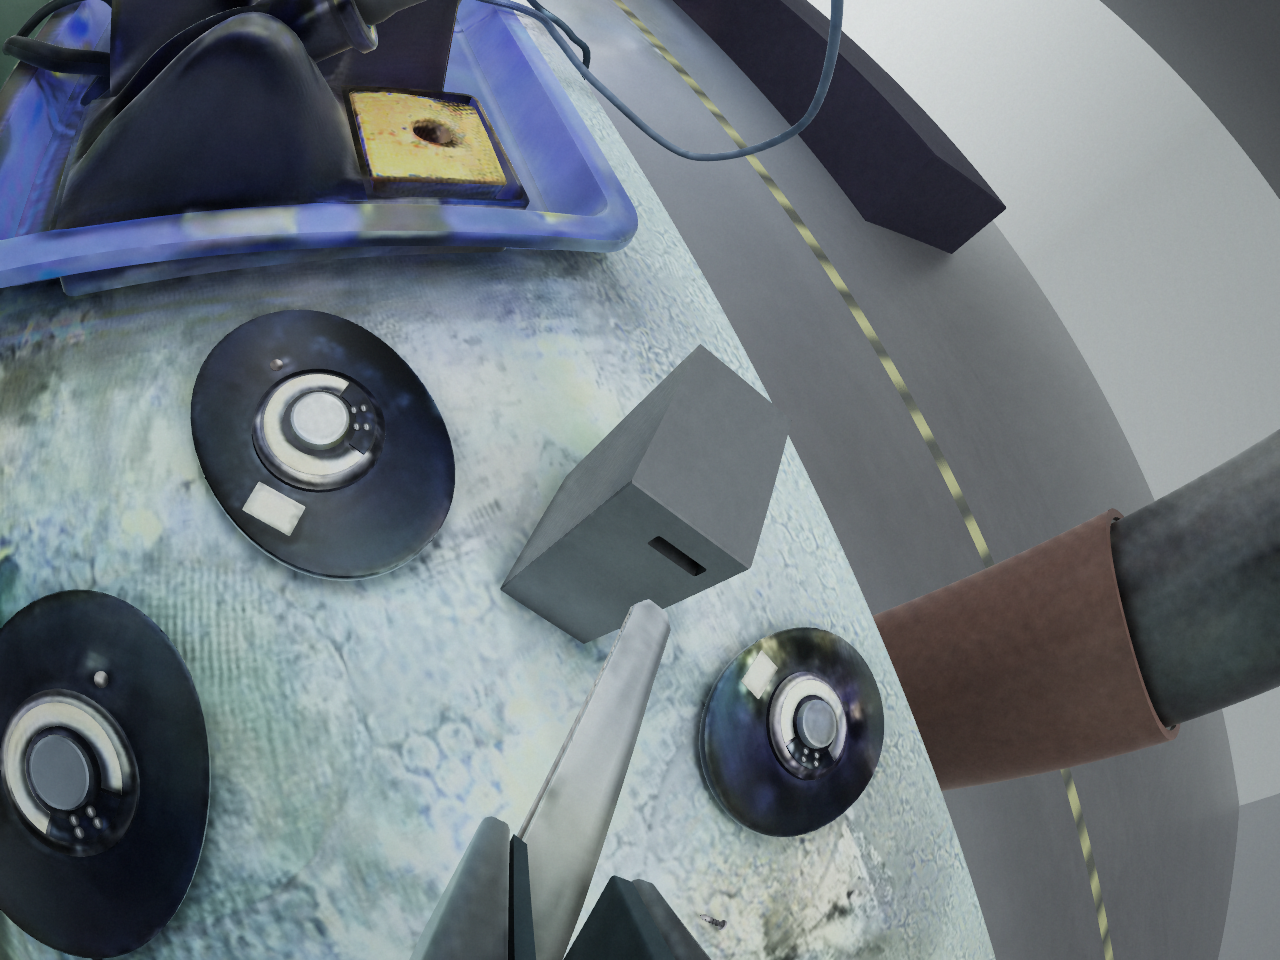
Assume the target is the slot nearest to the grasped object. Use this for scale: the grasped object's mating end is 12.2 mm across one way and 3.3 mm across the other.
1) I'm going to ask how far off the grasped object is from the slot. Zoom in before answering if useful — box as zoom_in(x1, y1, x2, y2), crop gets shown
zoom_in(440, 500, 780, 840)
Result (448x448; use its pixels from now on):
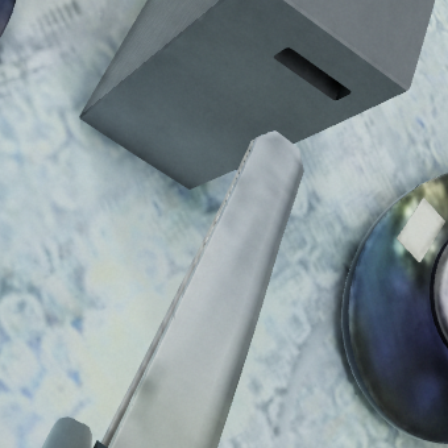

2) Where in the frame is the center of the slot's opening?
(312, 74)

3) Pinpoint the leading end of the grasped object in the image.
(283, 142)

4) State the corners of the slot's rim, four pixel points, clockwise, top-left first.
(272, 56), (288, 46), (352, 92), (335, 101)

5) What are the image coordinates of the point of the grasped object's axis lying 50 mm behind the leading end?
(166, 435)

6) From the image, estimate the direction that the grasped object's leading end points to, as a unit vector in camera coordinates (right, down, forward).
[0.29, -0.57, 0.77]

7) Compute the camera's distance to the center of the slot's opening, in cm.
13.2 cm

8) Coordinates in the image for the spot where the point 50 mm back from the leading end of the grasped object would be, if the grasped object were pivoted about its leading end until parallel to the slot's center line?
(154, 446)

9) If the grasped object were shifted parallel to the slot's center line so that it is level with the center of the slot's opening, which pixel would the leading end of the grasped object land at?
(312, 69)

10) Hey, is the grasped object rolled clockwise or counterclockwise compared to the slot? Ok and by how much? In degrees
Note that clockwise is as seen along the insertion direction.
Clockwise, 1°

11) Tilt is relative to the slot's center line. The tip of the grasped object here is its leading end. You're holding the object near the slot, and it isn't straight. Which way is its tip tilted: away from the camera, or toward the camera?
away

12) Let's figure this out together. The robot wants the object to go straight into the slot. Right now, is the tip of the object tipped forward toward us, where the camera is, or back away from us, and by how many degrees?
Back away from us, 12 degrees.

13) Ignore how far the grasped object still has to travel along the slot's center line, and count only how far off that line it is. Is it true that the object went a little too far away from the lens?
No

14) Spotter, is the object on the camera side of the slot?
Yes

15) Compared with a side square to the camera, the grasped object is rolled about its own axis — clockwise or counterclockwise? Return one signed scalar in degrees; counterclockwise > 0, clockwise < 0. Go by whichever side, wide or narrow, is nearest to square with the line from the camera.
-26

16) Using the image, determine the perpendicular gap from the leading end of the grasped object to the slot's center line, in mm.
1.6 mm
